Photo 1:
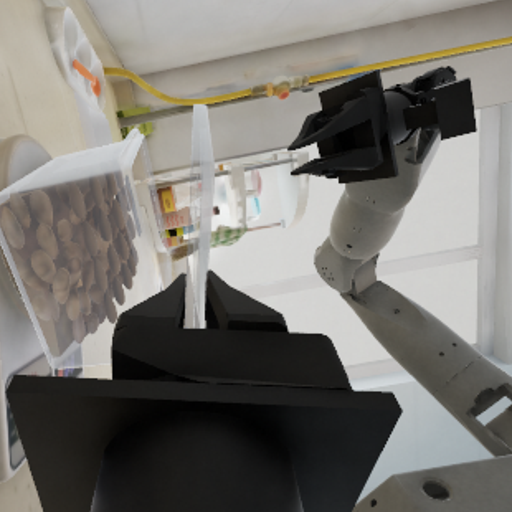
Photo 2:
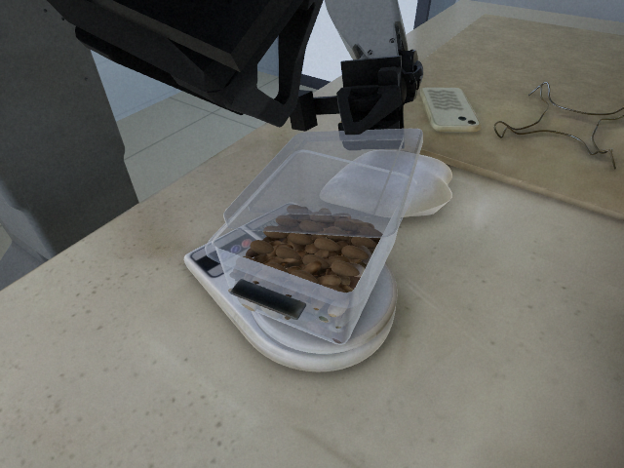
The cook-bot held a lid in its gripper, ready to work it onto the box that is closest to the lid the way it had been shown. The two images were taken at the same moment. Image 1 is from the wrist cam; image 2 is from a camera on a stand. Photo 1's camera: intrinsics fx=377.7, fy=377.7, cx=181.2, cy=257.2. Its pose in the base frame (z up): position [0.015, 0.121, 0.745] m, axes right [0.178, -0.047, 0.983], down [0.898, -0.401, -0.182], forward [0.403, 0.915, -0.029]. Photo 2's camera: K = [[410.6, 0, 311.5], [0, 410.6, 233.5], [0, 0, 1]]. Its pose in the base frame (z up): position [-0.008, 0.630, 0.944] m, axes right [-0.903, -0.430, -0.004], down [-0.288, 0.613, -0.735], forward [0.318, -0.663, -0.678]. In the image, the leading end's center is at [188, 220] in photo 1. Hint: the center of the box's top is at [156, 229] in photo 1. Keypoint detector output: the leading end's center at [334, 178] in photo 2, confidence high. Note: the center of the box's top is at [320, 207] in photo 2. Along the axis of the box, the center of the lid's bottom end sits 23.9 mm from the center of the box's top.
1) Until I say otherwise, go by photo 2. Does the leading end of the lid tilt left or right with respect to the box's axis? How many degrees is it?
Right, 9°
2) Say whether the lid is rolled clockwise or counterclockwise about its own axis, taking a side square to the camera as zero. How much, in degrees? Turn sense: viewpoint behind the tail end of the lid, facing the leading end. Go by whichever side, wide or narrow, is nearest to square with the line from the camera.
Clockwise, 20°
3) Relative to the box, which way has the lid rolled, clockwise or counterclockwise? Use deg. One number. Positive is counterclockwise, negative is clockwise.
7
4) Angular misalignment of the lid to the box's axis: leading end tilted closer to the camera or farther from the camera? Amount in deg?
Closer, 9°
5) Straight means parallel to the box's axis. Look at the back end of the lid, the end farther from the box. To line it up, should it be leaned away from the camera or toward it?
Toward it
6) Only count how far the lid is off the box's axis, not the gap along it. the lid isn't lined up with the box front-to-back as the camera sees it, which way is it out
back, away from the camera
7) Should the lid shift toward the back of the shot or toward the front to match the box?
Toward the front
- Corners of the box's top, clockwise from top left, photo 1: [143, 132], [170, 259], [175, 367], [128, 165]
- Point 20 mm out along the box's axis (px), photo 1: [183, 224]
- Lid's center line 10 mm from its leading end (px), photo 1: [203, 221]
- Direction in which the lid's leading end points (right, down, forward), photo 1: [-1.00, -0.04, 0.02]
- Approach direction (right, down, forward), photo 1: [-0.98, 0.18, 0.03]
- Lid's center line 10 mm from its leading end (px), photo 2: [333, 167]
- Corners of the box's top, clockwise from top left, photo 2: [299, 147], [414, 176], [352, 299], [205, 245]
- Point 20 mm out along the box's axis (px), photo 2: [320, 188]
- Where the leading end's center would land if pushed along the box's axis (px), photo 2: [333, 200]
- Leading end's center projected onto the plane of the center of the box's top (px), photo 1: [154, 227]
